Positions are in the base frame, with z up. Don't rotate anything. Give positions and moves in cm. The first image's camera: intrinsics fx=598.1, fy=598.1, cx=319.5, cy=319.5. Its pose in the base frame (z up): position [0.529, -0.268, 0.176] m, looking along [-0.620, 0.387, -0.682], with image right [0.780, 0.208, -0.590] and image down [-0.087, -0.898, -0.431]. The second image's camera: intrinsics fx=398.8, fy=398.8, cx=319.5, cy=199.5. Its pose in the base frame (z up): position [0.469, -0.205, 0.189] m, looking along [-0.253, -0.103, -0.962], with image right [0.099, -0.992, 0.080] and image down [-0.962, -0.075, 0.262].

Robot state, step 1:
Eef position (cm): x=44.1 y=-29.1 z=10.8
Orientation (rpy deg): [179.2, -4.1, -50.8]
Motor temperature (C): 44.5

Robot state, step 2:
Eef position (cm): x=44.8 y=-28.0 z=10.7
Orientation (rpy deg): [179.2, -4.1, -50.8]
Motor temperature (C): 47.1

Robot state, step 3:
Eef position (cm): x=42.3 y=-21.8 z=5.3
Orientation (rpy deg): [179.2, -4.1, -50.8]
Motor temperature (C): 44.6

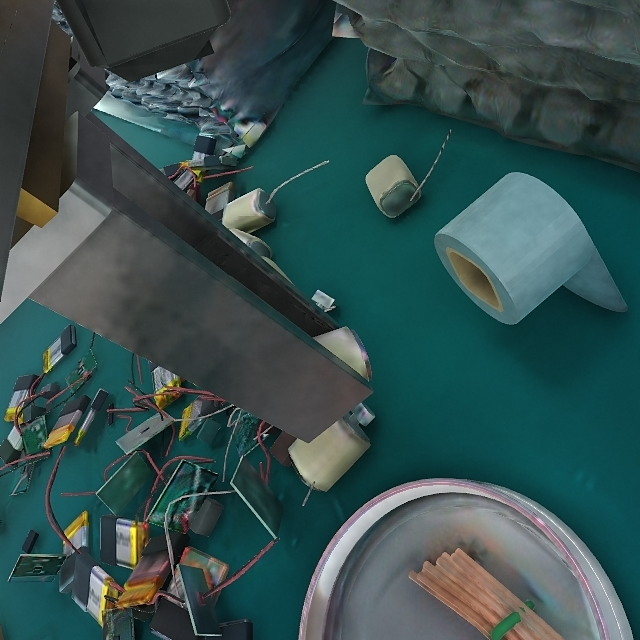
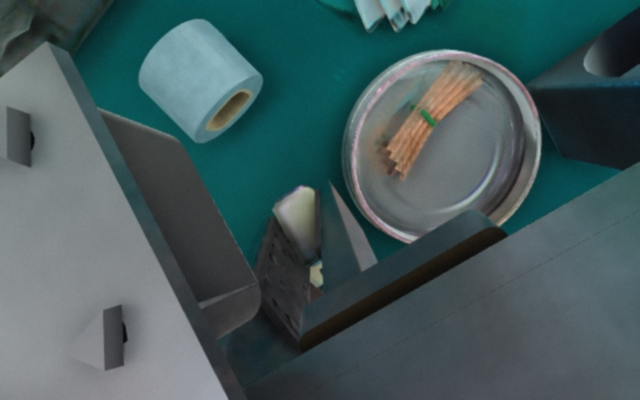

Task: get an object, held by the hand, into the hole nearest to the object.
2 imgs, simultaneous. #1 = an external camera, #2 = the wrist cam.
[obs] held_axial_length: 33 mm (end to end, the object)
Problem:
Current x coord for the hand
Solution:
42.3
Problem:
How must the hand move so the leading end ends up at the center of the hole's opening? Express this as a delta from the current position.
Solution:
x=2.7 y=2.4 z=-0.7
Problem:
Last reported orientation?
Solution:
[179.2, -4.1, -50.8]
